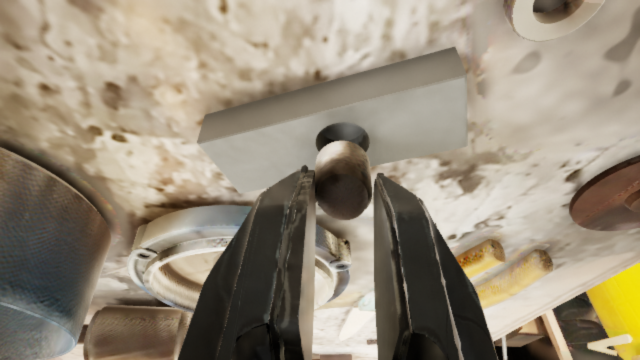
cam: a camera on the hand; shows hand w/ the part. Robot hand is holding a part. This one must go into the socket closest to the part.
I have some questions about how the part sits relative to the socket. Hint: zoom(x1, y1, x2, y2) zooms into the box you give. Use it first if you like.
zoom(250, 80, 390, 220)
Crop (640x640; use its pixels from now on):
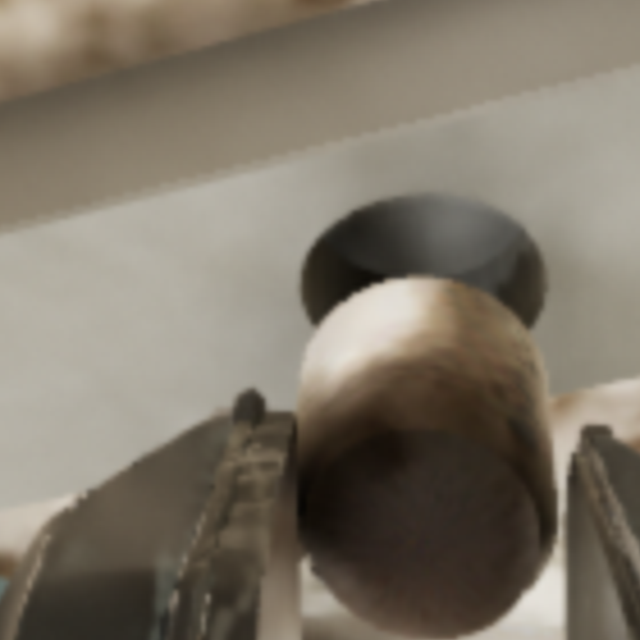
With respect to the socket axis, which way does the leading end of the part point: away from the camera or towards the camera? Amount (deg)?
19° away
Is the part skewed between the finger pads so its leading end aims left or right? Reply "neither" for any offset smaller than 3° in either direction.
neither
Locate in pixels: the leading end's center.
[423, 392]
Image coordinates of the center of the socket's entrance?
[424, 291]
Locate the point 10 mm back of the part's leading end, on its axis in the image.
[421, 474]
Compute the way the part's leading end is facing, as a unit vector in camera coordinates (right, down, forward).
[0.07, -0.54, 0.84]
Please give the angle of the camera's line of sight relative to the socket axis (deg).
46
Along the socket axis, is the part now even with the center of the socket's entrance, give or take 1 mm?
no
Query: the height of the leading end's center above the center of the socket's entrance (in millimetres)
9.2
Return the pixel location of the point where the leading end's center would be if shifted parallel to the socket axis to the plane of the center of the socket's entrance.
[418, 293]
